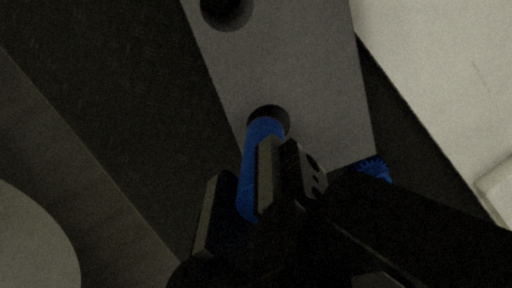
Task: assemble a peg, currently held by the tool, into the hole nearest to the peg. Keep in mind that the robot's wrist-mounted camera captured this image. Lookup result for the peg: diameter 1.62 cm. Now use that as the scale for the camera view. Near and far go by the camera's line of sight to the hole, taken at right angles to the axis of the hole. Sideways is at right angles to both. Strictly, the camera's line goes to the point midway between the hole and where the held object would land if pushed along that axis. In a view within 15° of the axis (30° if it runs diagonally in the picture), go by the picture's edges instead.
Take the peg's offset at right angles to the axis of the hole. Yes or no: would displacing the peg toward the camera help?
No
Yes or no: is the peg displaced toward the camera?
Yes
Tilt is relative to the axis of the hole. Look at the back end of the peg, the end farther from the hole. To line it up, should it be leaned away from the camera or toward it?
Away
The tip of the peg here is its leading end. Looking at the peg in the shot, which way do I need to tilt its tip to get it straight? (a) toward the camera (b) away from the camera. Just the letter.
a
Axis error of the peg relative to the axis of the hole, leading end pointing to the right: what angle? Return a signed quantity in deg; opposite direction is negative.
12
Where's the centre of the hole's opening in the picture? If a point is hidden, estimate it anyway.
[268, 125]
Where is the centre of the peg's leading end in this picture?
[265, 133]
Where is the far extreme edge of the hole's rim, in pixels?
[276, 143]
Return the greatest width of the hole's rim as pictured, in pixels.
46 px
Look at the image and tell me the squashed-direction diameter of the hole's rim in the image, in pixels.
39 px
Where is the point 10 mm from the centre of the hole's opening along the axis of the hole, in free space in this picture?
[273, 135]
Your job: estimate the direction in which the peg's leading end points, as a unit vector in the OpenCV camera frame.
[0.05, -0.48, 0.87]
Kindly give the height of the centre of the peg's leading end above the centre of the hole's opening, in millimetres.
10.3 mm
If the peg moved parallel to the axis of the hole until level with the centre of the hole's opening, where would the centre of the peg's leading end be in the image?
[260, 122]
